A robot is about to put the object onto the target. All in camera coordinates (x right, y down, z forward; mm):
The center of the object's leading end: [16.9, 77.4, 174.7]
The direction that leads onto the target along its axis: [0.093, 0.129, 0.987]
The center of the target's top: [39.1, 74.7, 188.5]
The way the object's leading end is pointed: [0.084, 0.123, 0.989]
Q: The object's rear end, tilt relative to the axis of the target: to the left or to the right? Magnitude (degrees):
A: 1° right
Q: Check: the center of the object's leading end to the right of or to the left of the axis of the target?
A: Left
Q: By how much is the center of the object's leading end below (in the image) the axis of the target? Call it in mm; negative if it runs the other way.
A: 4.4
